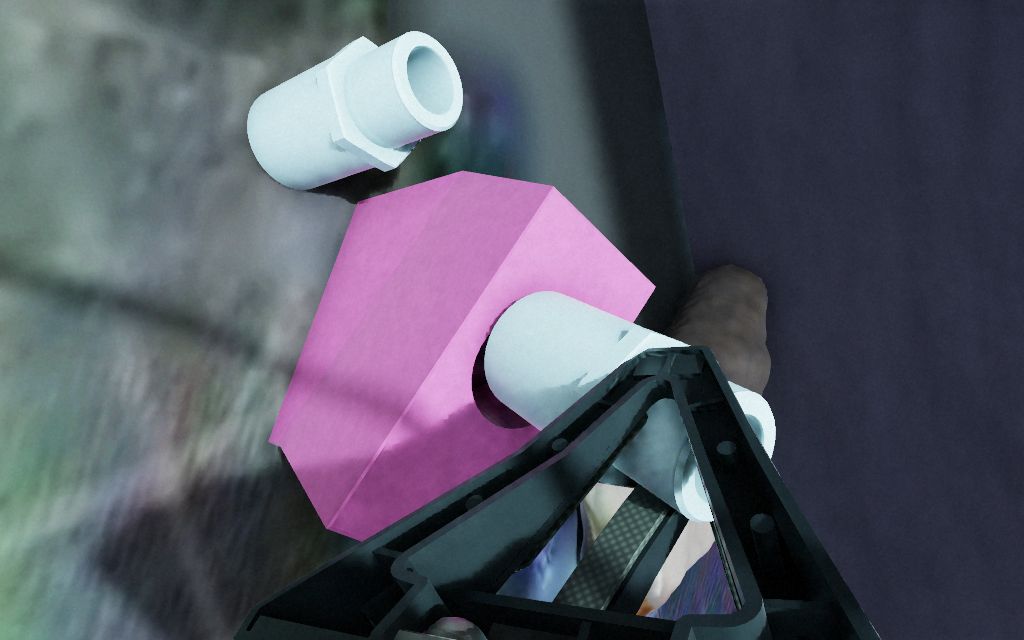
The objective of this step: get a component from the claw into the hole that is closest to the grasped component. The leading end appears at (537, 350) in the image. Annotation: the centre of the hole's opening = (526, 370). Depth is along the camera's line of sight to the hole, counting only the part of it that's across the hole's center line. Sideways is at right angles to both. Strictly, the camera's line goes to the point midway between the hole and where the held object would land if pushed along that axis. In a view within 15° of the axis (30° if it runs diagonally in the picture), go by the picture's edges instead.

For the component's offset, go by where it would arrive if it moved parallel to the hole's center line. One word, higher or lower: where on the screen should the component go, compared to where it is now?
lower
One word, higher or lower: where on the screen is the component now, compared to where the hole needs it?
higher
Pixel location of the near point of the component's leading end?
(493, 325)
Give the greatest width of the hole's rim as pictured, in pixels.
126
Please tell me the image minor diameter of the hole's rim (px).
97
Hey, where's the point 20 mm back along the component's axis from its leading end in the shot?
(586, 378)
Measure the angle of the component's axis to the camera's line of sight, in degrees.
40
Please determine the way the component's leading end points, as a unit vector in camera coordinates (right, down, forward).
[-0.52, -0.28, 0.81]
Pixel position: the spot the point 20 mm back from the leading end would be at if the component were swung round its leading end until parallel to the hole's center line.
(586, 377)
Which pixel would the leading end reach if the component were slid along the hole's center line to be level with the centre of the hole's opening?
(532, 348)
